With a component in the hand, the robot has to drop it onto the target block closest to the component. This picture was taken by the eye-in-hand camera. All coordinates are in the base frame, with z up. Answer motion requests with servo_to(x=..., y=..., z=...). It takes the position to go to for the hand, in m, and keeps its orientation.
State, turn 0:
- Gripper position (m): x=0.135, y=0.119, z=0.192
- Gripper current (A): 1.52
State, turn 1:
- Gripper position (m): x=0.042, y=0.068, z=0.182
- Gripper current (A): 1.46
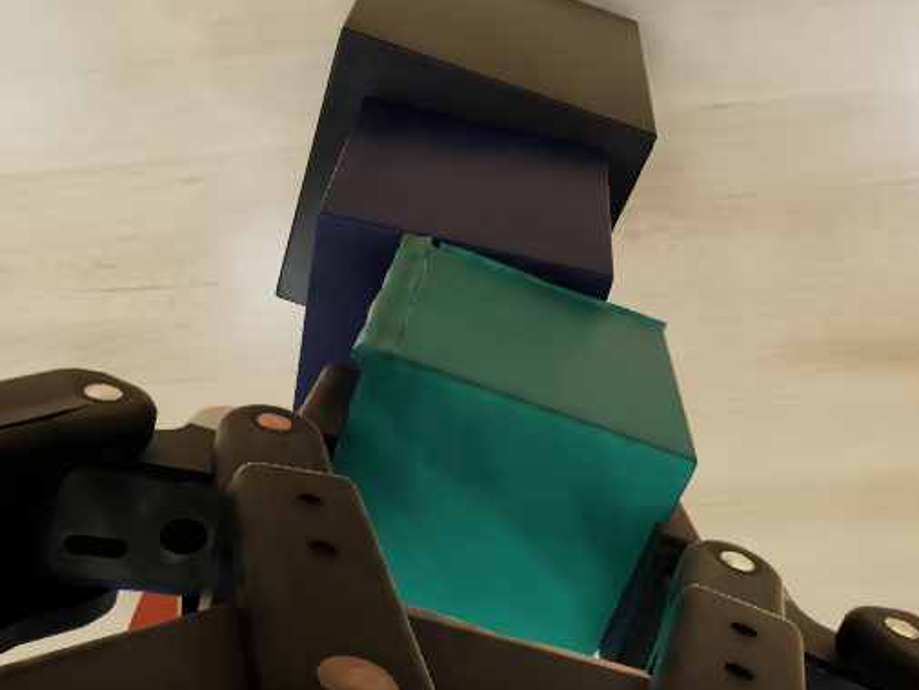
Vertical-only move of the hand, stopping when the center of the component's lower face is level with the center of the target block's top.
servo_to(x=0.042, y=0.068, z=0.177)
